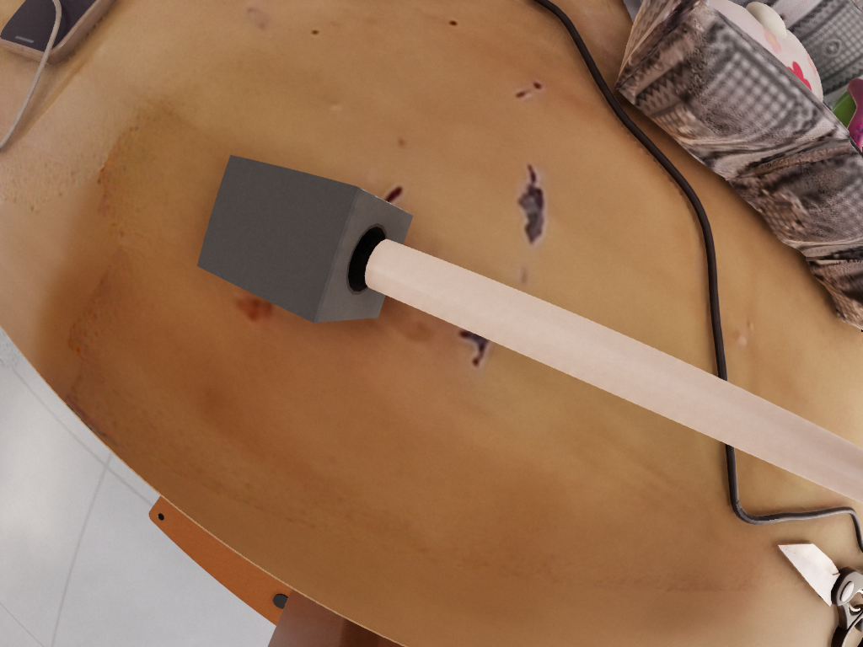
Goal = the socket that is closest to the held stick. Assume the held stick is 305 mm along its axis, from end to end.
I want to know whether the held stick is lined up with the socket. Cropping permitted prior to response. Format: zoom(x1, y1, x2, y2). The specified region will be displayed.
zoom(330, 180, 540, 390)
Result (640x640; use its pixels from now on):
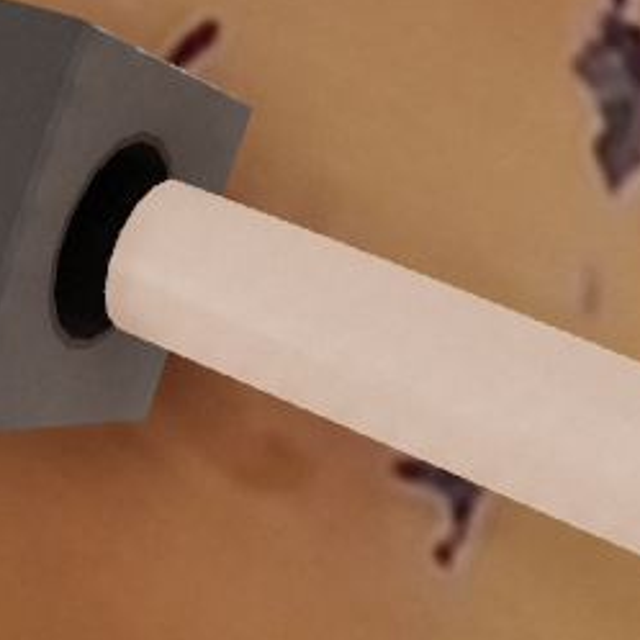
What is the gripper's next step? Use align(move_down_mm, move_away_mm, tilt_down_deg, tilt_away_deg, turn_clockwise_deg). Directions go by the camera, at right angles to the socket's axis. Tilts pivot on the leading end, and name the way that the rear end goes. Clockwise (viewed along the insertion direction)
align(0.0, -0.2, 0, 0, 0)
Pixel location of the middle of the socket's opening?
x=114, y=242
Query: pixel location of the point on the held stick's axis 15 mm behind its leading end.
x=347, y=328
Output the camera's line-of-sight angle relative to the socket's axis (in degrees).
63
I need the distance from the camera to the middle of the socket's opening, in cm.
9.1 cm
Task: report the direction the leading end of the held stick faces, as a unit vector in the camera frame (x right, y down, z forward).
[-0.89, -0.36, 0.28]
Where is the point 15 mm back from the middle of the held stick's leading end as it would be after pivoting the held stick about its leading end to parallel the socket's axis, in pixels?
x=347, y=329
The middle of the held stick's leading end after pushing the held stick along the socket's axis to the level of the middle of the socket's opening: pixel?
x=115, y=242
